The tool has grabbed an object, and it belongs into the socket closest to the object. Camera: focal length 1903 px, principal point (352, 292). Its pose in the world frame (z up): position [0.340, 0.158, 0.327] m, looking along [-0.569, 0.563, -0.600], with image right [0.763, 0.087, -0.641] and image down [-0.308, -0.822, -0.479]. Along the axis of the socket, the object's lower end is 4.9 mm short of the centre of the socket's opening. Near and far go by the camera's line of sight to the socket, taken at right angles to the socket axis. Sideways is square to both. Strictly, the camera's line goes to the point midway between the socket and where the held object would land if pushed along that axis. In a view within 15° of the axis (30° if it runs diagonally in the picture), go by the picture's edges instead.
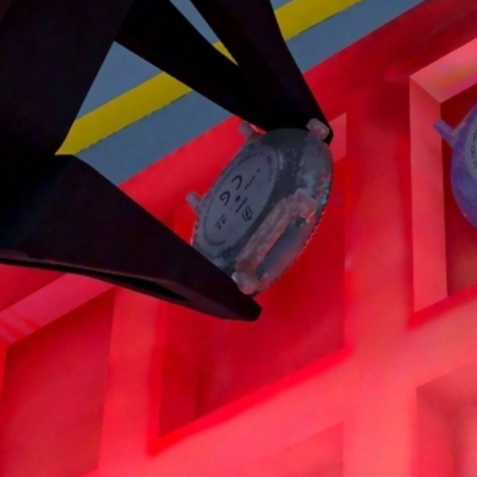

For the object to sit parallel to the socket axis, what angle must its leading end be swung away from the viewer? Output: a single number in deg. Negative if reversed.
+7
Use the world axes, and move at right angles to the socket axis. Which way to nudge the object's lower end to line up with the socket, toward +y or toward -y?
-y
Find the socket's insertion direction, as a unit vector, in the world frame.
[0.00, 0.00, -1.00]
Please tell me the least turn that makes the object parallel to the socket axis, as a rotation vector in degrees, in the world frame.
[2, 8, 0]
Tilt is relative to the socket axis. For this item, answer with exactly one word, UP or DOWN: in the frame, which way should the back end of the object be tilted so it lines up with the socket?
UP
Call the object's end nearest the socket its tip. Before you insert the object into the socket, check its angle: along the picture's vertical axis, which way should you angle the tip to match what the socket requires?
Down
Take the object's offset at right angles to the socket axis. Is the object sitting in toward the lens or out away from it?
in
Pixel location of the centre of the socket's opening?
(253, 273)
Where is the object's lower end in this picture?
(275, 222)
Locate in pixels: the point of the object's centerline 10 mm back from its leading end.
(241, 200)
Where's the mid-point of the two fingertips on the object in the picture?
(280, 227)
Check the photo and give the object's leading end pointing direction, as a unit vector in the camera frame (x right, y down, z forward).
[0.74, 0.46, 0.49]
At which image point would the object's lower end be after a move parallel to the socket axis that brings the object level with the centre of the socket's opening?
(289, 233)
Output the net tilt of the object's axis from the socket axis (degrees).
8
